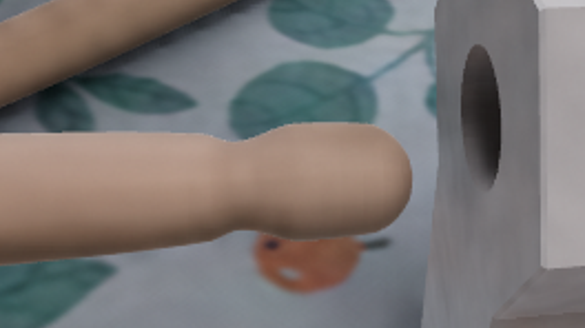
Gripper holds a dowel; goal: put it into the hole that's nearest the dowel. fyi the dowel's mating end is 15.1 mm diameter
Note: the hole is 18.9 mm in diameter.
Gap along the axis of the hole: 7.7 mm
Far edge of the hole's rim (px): x=461, y=121
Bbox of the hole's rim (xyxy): [460, 44, 501, 193]
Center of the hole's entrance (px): x=479, y=119
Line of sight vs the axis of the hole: 74.5°
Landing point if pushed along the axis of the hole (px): x=468, y=172

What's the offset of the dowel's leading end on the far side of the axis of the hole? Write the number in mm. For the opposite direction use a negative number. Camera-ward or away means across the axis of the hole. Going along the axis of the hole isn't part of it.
6.9

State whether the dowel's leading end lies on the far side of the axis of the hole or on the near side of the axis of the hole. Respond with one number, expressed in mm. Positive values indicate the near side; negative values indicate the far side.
-6.9
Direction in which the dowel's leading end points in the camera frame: [0.96, -0.06, 0.27]
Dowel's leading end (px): x=412, y=176
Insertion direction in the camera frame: [0.97, -0.07, 0.25]

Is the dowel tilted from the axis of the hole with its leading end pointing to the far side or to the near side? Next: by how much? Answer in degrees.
1.6° to the far side
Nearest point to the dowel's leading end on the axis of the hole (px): x=420, y=122
